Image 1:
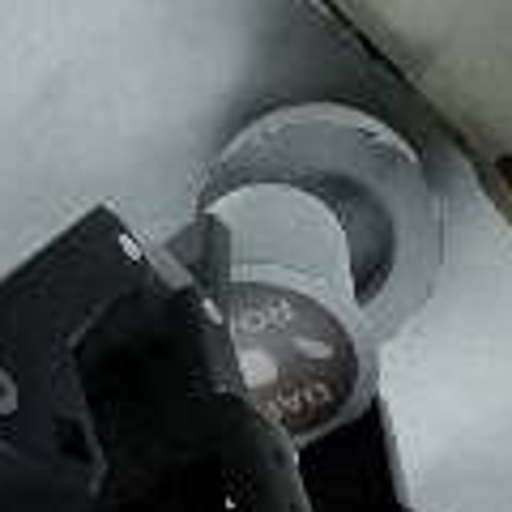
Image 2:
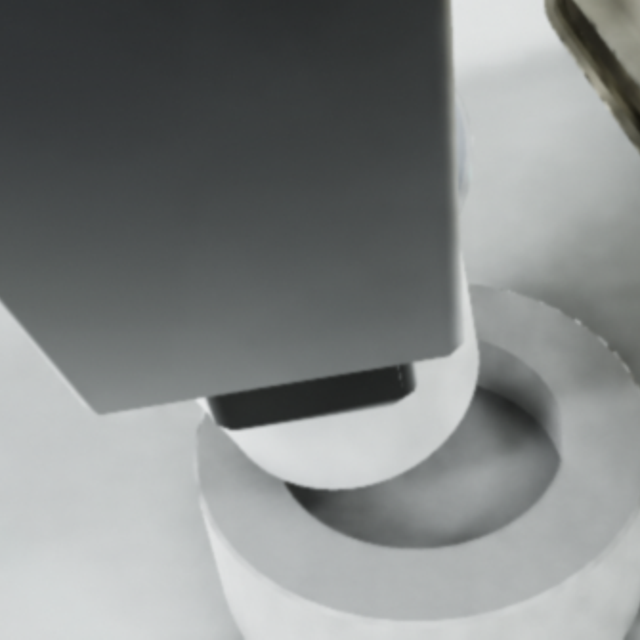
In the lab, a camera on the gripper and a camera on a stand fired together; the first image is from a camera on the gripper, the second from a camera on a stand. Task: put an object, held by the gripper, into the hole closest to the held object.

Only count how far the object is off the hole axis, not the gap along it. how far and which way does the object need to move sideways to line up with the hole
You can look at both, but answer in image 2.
8.4 mm right
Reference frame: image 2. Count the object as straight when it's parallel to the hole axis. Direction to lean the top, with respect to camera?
Away from the camera.
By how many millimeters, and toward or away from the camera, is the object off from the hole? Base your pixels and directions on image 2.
7.3 mm away from the camera.
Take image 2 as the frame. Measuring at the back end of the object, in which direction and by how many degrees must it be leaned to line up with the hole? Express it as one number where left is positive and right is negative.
-10°
